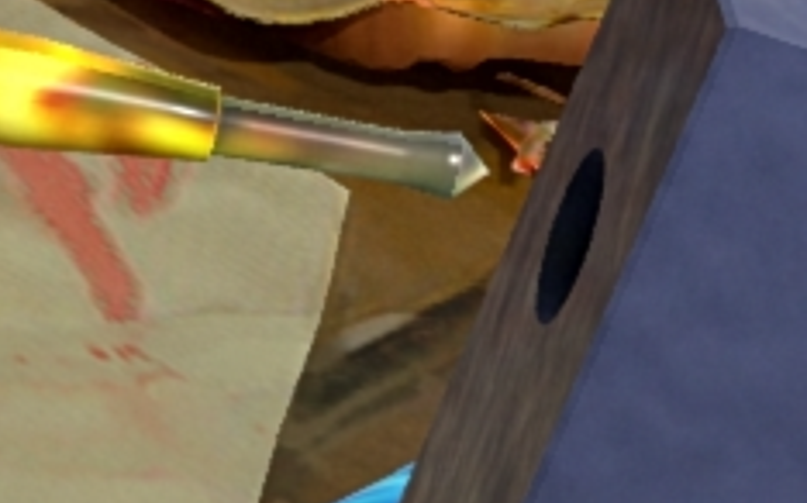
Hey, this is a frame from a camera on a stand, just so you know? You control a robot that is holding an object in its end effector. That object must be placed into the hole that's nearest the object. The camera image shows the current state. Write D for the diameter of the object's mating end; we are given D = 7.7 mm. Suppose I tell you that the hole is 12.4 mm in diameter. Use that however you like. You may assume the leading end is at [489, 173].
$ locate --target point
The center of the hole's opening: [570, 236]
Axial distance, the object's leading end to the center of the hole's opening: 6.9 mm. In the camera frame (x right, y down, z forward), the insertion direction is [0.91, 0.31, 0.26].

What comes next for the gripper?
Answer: Swing the object's tail end 8° toward the top of the picture and 5° to the near side, pivoting on its leading end. Move the object 2 mm toward the bottom of the picture. Then guide it straight in.
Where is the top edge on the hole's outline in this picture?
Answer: [599, 147]
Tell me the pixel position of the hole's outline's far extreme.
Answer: [550, 229]
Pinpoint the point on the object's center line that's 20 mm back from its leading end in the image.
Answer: [190, 120]
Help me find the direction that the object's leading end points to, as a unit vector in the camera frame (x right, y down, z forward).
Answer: [0.97, 0.18, 0.18]
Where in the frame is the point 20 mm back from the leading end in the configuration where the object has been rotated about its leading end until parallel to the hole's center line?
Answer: [203, 81]
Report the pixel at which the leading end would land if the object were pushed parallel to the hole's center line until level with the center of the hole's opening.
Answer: [585, 203]
